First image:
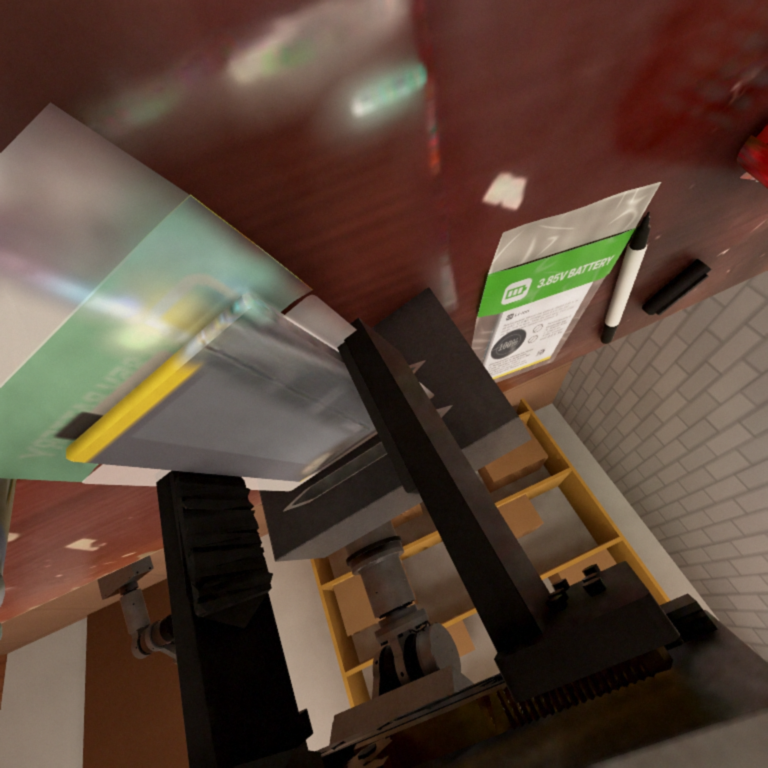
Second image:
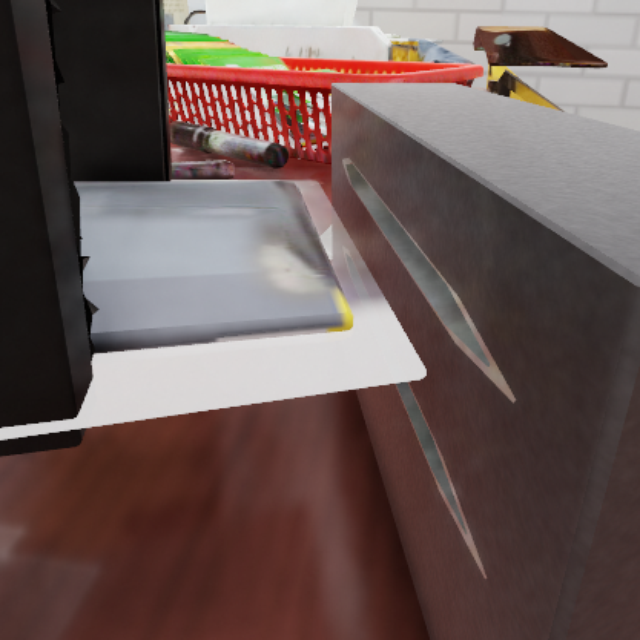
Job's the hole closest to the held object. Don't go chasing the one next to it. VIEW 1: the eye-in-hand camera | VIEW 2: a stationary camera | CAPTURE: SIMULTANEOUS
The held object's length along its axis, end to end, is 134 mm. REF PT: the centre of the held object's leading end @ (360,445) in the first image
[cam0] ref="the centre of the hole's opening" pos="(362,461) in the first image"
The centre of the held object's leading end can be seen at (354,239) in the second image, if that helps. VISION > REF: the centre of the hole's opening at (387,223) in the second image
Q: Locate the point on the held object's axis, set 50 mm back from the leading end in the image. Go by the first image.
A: (280,424)

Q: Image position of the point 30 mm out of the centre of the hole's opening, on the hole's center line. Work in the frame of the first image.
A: (324,448)

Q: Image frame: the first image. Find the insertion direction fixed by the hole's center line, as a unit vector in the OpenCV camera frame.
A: [0.45, 0.34, 0.83]

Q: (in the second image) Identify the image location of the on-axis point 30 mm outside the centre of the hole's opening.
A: (220,234)

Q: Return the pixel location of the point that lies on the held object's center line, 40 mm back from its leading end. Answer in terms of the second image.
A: (128,252)

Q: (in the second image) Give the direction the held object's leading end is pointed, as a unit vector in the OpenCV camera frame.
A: [0.96, -0.04, 0.29]

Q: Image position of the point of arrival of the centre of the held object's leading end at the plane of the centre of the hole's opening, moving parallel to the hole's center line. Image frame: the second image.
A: (381,237)

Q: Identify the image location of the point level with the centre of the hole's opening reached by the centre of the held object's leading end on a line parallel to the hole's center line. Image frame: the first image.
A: (366,448)

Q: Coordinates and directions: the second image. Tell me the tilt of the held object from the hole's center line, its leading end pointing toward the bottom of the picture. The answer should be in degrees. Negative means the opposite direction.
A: 1

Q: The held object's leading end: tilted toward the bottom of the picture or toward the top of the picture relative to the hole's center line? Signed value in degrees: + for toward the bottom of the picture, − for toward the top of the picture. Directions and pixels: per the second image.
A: 1

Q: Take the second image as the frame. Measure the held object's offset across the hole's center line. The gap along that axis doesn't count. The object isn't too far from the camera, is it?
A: Yes, it is.

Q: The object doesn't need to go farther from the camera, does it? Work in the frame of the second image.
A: No, it doesn't.

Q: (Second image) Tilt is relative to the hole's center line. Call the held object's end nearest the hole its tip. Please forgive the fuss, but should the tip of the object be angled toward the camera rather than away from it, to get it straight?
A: Yes
